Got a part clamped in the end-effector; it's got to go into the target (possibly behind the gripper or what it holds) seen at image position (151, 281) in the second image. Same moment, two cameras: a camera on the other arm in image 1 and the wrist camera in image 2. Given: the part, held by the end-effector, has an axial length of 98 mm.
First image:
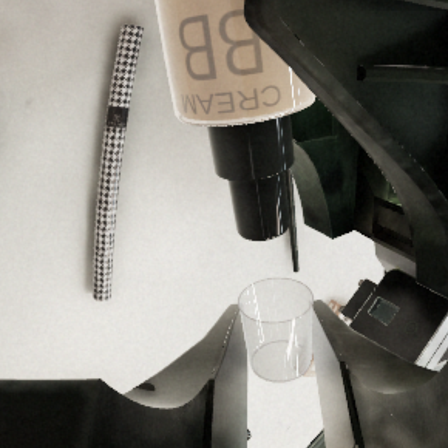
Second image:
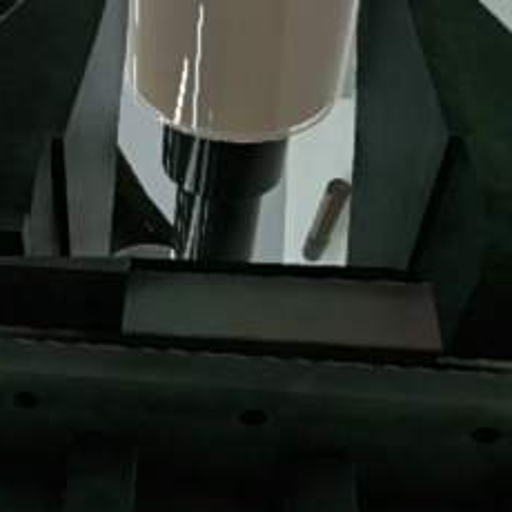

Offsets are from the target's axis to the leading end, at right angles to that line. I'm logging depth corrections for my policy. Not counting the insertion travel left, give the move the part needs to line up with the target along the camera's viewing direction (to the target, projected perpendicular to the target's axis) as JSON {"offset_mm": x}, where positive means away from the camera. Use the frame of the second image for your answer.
{"offset_mm": 5.5}
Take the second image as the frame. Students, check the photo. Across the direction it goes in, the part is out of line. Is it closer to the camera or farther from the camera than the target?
Closer
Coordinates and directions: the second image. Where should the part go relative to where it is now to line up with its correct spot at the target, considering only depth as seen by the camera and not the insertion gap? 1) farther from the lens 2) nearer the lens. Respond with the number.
1
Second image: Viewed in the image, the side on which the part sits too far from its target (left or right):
Right
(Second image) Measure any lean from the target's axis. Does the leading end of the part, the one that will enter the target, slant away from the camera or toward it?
toward
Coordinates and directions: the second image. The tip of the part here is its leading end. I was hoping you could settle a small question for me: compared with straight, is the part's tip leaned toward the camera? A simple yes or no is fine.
Yes
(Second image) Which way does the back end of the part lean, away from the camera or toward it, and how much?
Away from the camera, 4 degrees.
